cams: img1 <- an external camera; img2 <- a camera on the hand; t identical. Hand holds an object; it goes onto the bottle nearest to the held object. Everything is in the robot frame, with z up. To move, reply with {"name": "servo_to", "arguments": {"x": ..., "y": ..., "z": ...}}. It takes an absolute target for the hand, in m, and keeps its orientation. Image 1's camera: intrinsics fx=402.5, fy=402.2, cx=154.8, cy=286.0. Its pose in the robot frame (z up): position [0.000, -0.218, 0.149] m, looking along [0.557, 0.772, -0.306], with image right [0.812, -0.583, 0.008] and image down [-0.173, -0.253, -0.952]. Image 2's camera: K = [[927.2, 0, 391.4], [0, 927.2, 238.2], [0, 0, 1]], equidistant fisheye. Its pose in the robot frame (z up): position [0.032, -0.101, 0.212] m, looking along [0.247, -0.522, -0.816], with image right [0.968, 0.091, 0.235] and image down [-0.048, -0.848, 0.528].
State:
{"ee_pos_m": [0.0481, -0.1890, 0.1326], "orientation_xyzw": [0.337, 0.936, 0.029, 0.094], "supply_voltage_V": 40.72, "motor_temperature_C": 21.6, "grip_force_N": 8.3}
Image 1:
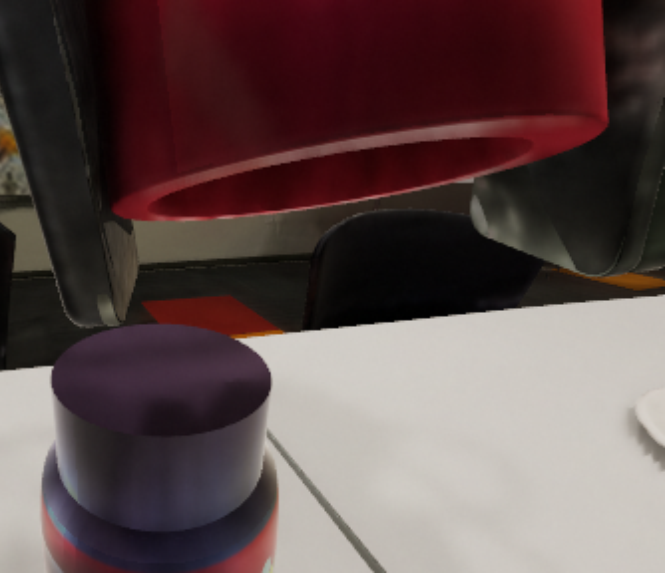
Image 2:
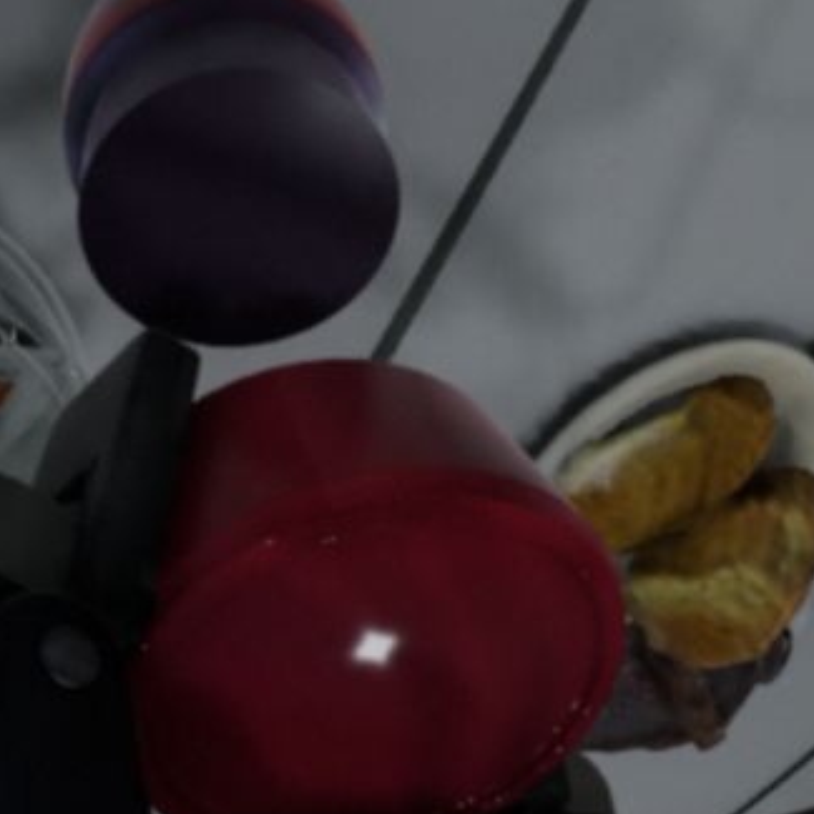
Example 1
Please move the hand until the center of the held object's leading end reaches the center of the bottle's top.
{"name": "servo_to", "arguments": {"x": 0.0430, "y": -0.1642, "z": 0.0979}}
